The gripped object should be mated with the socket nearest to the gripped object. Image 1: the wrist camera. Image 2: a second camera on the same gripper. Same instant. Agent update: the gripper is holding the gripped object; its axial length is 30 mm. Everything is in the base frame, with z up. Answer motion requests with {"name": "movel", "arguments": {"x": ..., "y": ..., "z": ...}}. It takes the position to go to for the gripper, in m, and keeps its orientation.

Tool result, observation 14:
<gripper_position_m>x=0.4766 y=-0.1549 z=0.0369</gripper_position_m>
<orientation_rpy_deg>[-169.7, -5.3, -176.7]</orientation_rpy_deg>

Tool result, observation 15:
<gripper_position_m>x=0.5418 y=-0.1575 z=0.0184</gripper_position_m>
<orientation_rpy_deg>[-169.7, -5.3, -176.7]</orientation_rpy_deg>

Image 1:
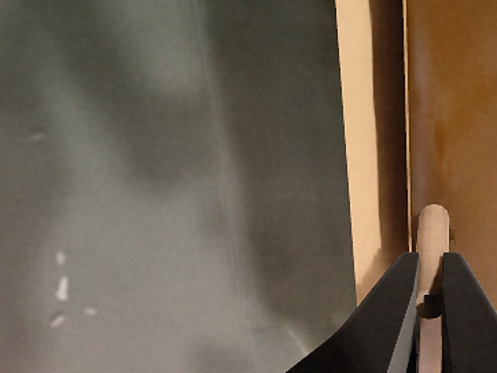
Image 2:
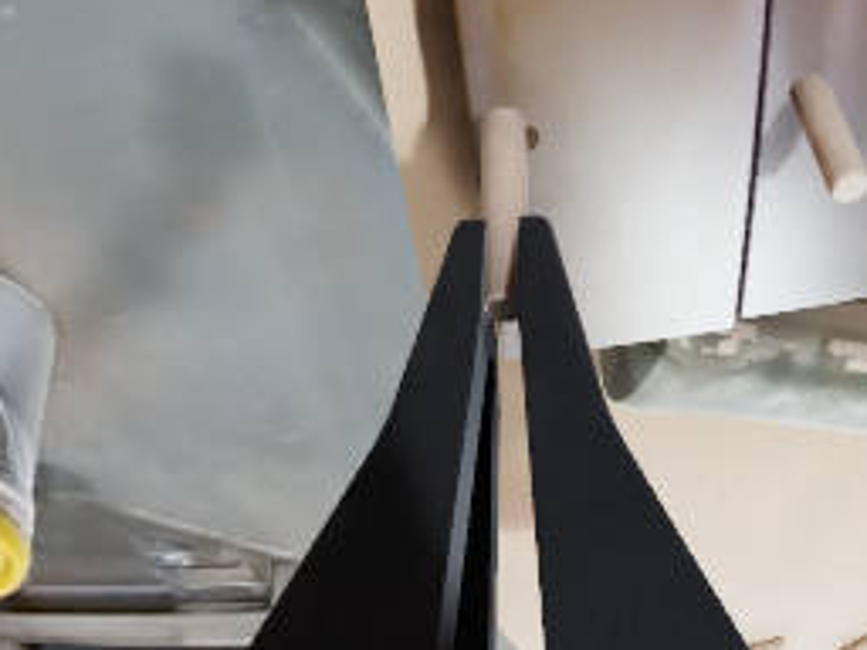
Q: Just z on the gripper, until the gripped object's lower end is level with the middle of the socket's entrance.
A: {"name": "movel", "arguments": {"x": 0.5418, "y": -0.1575, "z": 0.0155}}
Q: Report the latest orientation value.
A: [-169.7, -5.3, -176.7]
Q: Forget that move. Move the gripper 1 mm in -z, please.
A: {"name": "movel", "arguments": {"x": 0.5418, "y": -0.1575, "z": 0.0174}}
